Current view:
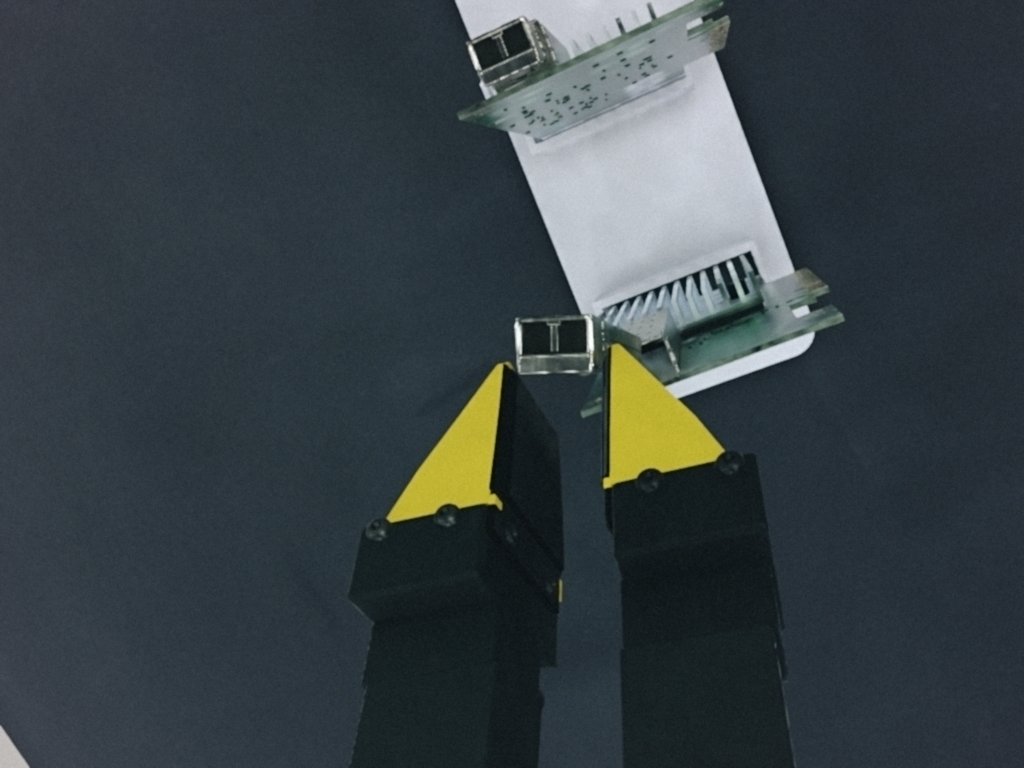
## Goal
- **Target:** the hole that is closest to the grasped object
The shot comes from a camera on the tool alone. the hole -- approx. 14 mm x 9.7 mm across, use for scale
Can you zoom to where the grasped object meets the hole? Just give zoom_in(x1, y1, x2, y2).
zoom_in(510, 250, 730, 470)
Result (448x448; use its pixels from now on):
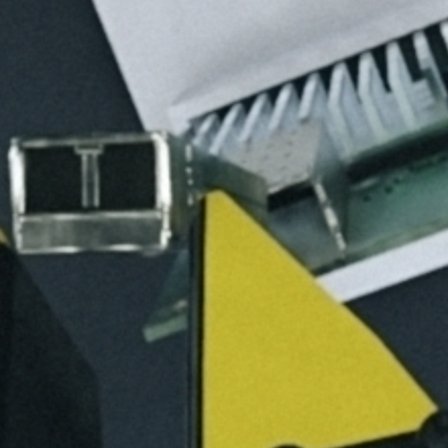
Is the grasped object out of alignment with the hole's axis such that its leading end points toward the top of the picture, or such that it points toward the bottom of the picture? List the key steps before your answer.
Leading end at [208, 217]
50 mm back along its center line: [106, 189]
If it were straight, that would be at [160, 324]
The difference has a component of 129.4 px toward the top of the picture
At about 11.27 px/mm, that's 129.4 / 11.27 = 11.5 mm
Its back end leans asin(11.5 / 50) = 13° that way, so its leading end points toward the bottom of the picture
Answer: down
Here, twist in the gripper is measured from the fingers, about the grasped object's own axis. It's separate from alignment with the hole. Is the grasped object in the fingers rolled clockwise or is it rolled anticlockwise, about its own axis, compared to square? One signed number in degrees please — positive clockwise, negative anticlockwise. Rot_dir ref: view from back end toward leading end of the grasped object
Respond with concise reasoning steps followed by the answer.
Across its leading end, its midline runs from [207, 180] to [209, 255]
Square in the fingers, that would run from [200, 181] to [216, 254]
So it's rolled about 11° clockwise
Answer: 11
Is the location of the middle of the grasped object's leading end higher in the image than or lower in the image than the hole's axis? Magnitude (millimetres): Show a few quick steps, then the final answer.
Leading end at [208, 217], hole at [268, 238]
Gap along the axis ≈ 3.7 mm
Pushed straight in, it lands at [211, 211]
Its miss has a component of 25.0 px toward the top of the picture
Scale that way ≈ 8.65 px/mm
Offset = 25.0 / 8.65 = 2.9 mm
Answer: higher, 2.9 mm
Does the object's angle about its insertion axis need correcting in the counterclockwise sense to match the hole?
Yes.
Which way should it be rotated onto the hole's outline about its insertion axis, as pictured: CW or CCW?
CCW
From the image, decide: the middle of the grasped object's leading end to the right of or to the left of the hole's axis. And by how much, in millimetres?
left, 6.5 mm
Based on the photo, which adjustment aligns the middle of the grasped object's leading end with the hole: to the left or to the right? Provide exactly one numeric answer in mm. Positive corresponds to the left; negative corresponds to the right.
-6.5
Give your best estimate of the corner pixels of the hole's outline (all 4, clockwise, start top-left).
[194, 221], [310, 177], [342, 256], [226, 299]
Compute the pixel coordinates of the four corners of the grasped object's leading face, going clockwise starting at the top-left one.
[147, 182], [268, 177], [270, 253], [149, 257]
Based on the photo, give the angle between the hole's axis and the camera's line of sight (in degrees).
12°
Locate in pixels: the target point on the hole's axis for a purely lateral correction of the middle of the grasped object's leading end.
[266, 245]
